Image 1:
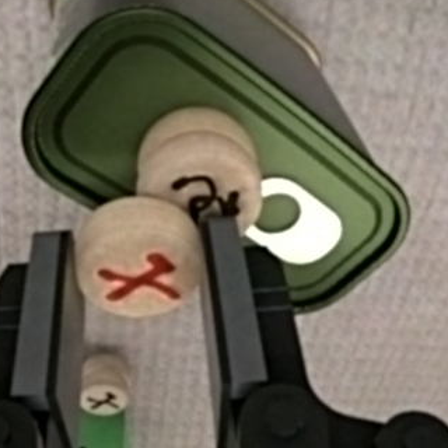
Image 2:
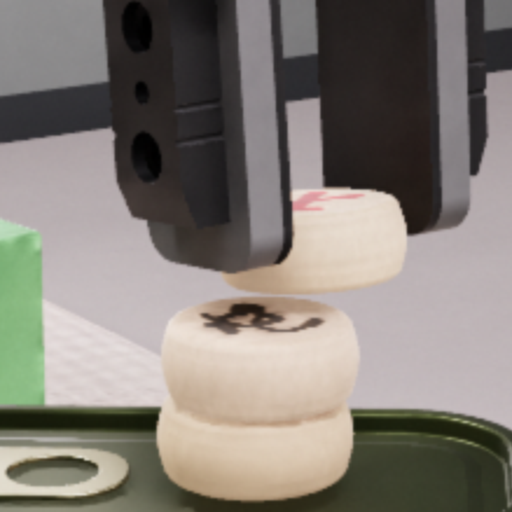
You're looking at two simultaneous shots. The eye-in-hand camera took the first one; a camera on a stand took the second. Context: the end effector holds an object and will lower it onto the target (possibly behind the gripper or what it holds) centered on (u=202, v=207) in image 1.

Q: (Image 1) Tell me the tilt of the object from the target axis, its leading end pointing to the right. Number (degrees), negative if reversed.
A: +1
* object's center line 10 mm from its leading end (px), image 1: (139, 277)
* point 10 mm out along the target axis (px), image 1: (208, 240)
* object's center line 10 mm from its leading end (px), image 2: (308, 202)
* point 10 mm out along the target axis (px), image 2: (257, 241)
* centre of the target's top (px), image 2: (259, 318)
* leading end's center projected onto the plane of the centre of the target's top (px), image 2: (312, 291)
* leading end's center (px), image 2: (312, 278)
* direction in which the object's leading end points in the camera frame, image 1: [0.04, -0.75, 0.66]
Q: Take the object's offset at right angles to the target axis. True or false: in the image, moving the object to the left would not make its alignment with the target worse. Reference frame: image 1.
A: False
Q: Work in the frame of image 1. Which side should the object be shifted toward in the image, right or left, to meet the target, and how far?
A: Right, 13.2 mm
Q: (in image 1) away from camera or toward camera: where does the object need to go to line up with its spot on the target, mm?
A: toward camera, 4.8 mm
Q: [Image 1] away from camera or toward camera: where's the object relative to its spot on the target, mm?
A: away from camera, 4.8 mm
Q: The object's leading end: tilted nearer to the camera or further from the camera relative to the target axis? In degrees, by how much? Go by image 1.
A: 5 degrees nearer
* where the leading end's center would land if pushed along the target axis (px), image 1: (137, 234)
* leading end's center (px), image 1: (137, 240)
